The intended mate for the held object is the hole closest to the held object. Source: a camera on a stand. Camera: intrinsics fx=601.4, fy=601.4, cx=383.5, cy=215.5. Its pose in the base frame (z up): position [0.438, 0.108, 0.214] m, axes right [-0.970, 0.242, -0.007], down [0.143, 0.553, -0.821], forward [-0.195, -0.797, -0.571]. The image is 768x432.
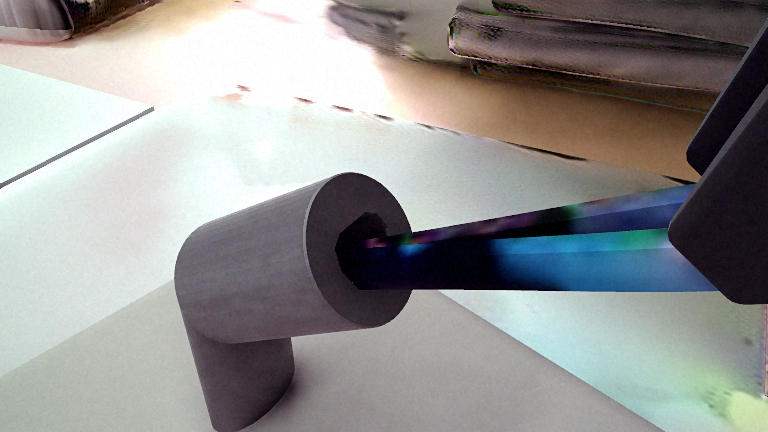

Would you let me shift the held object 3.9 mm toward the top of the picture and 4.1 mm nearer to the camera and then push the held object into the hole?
Not yet. That move goes the wrong way. Swing the held object's back end 5° toward the top of the picture and 3° nearer to the camera, pivoting on its leading end. Move the held object 3.9 mm toward the top of the picture and 4.1 mm further from the camera. Then guide it straight in.
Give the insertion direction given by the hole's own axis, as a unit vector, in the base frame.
[0.60, -0.59, -0.54]
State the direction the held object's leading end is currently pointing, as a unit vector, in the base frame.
[0.64, -0.62, -0.45]
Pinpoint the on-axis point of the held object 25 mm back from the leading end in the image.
(451, 256)
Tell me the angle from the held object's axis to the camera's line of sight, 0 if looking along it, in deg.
49°
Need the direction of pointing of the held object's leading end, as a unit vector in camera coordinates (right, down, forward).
[-0.77, 0.12, 0.63]
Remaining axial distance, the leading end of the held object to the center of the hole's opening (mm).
1.8 mm
